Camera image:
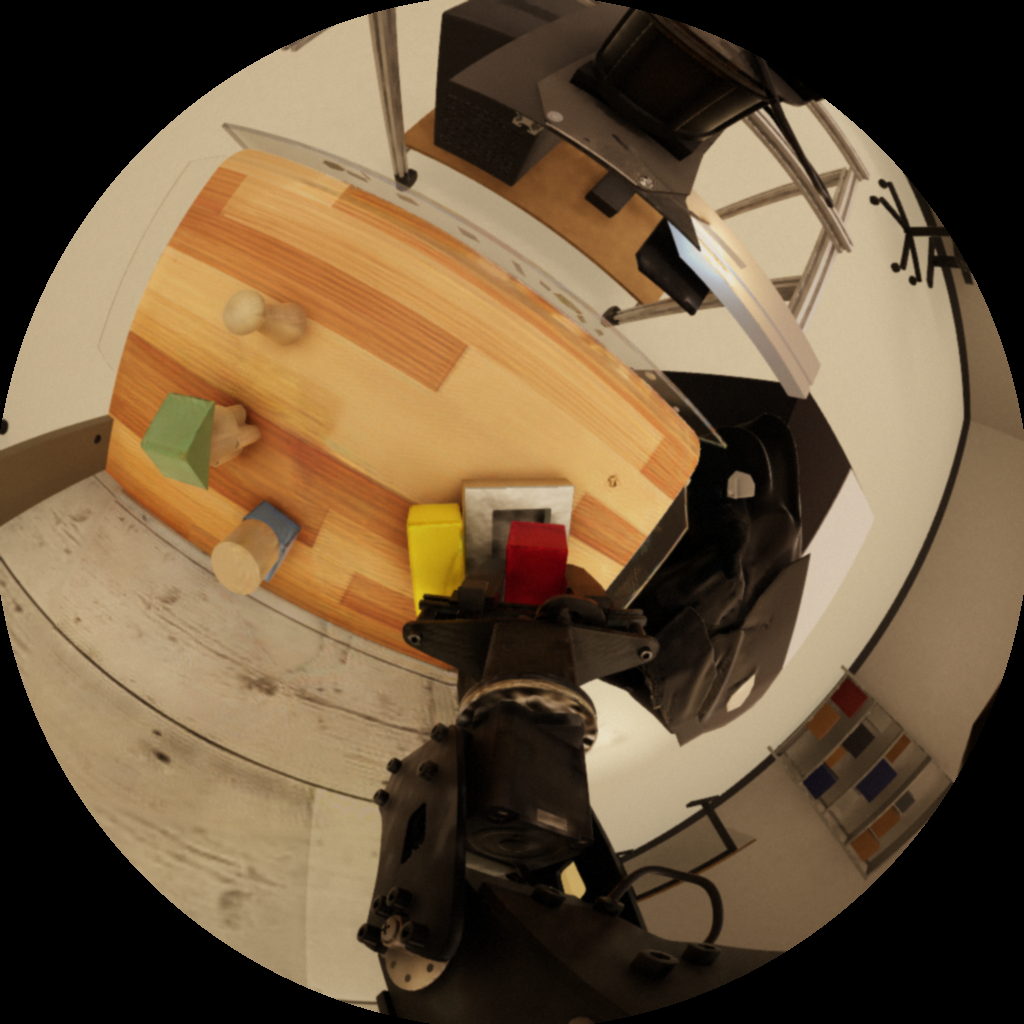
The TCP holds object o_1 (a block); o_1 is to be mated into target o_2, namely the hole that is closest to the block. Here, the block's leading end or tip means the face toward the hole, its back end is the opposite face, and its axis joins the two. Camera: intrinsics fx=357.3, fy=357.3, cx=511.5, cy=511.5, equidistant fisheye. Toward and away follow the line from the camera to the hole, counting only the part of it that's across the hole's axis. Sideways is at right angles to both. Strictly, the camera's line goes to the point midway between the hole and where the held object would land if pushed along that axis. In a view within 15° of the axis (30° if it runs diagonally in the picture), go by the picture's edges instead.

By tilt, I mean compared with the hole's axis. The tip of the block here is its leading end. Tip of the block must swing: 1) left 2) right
1
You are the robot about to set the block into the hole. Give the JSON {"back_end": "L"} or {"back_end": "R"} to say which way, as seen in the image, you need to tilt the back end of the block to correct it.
{"back_end": "R"}
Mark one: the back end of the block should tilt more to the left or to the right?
right
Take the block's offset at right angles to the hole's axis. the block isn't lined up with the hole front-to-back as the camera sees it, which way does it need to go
forward, toward the camera
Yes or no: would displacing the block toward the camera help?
Yes
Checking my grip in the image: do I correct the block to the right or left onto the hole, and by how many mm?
Left, 5 mm
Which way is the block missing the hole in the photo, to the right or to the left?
It's missing it to the right.
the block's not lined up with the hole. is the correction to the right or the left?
to the left
